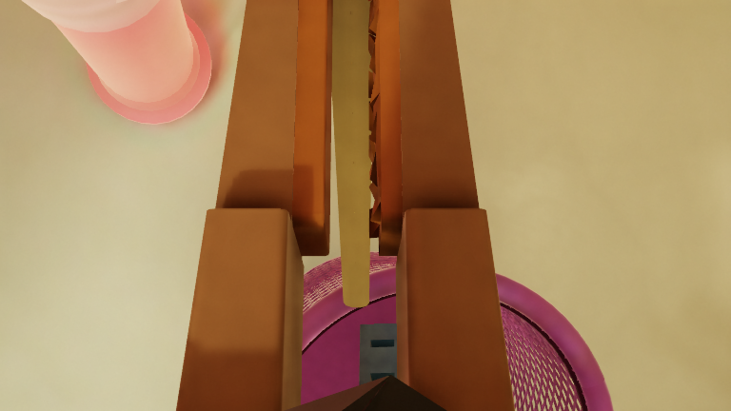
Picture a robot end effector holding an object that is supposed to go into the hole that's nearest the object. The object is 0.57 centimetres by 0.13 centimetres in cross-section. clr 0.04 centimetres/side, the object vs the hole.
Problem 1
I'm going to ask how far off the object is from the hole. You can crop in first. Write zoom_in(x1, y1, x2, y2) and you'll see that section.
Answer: zoom_in(250, 190, 460, 400)
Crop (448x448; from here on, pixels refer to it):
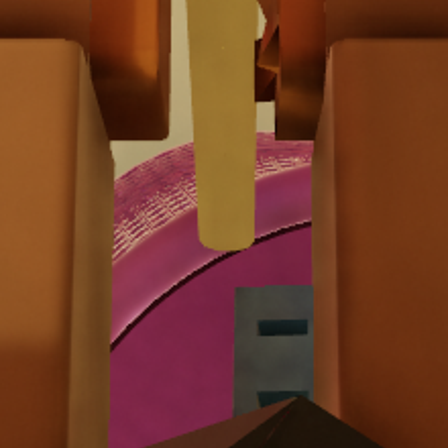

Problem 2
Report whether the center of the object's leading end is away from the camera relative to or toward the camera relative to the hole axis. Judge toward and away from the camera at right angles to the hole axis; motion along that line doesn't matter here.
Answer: Away

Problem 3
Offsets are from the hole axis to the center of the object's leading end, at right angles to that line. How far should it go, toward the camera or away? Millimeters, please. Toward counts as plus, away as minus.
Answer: +0.9 mm

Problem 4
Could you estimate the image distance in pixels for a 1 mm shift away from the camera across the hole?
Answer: 7.6

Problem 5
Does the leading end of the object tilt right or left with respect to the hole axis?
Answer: Left

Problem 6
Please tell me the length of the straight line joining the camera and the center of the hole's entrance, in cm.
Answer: 21.1 cm

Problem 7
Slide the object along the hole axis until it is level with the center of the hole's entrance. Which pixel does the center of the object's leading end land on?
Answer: (260, 397)

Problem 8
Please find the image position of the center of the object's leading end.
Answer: (227, 245)

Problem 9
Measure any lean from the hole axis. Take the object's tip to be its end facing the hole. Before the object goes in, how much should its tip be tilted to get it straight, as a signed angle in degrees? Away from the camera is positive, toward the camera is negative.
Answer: -4.1°

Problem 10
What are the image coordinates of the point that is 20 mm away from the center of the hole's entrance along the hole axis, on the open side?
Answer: (270, 334)

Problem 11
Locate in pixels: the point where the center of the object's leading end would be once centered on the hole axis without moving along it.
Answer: (253, 247)

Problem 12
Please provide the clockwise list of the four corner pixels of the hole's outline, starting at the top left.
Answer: (256, 391), (308, 390), (308, 407), (256, 408)

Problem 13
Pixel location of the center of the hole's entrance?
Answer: (282, 399)

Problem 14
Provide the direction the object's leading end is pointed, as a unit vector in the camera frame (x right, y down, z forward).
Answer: [0.00, 0.52, 0.86]

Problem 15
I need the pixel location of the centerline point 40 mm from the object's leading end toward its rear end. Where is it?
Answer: (223, 52)

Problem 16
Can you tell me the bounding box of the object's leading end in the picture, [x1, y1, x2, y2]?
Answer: [203, 239, 250, 251]

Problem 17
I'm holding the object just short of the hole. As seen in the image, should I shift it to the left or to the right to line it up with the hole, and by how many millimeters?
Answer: To the right, 2.6 mm

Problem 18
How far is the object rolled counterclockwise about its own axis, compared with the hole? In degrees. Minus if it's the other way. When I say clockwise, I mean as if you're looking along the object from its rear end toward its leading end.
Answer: -0.6
